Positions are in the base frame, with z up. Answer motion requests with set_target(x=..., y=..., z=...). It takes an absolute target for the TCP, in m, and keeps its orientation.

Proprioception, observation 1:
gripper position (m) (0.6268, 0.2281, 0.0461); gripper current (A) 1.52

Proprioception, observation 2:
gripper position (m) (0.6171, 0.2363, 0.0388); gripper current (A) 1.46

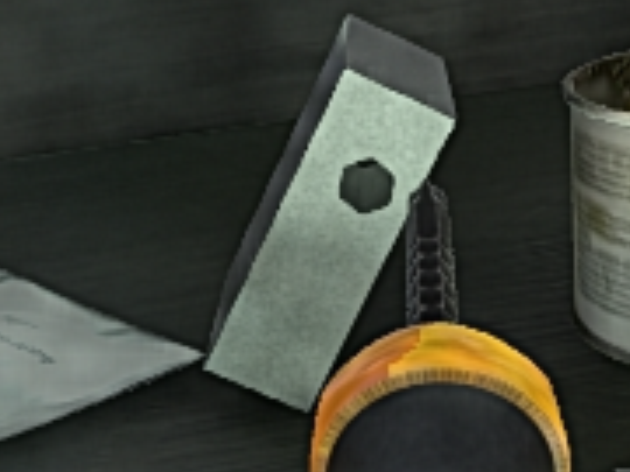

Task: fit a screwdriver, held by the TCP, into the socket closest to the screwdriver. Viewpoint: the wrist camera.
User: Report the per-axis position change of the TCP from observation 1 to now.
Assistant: (-0.0097, 0.0082, -0.0073)
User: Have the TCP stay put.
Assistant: set_target(x=0.6171, y=0.2363, z=0.0388)
